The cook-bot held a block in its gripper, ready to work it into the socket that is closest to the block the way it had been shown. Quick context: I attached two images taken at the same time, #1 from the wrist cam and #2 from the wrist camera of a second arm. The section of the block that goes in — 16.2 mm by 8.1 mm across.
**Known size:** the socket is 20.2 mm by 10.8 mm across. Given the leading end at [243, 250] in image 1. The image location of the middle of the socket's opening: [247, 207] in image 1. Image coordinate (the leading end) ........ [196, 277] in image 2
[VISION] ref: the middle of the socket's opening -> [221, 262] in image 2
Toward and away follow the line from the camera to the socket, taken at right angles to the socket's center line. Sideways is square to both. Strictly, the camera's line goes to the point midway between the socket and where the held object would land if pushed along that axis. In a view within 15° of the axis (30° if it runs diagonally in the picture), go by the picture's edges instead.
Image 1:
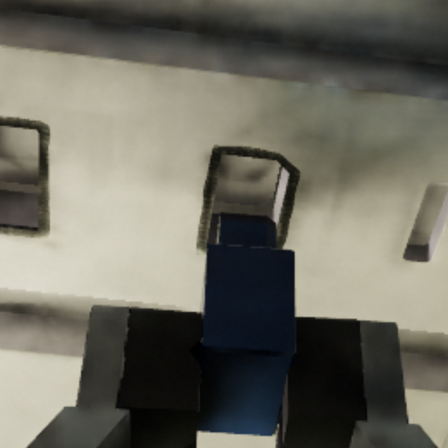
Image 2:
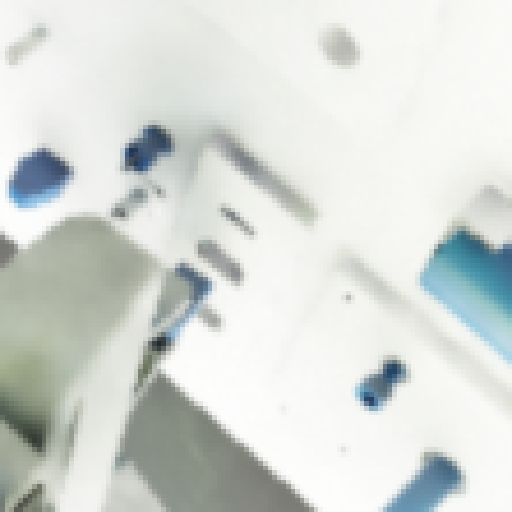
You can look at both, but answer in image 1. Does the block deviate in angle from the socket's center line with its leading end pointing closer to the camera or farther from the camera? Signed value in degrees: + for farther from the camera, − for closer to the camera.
-6
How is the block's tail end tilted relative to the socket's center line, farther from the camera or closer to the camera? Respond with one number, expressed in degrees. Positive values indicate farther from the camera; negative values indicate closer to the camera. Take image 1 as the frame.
6
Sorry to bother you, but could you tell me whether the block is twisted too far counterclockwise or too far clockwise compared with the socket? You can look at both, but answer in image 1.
Counterclockwise
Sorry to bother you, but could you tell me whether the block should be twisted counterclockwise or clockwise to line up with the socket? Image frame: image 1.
Clockwise
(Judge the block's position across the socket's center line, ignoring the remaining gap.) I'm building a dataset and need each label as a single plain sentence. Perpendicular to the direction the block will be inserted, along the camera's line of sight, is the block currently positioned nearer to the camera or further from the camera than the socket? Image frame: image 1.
It is positioned nearer to the camera.
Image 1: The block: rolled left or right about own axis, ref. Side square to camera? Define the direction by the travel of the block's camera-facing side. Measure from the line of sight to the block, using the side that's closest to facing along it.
right
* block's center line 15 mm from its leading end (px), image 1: [241, 335]
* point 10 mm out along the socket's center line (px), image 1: [246, 252]
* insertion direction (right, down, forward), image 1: [0.01, -0.71, 0.70]
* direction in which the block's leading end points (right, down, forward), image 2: [0.61, -0.67, 0.42]
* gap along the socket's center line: 12.3 mm
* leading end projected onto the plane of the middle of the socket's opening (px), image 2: [216, 259]
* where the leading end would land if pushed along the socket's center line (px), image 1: [244, 194]
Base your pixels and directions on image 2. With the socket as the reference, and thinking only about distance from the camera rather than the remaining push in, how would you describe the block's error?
Further from the camera than the target
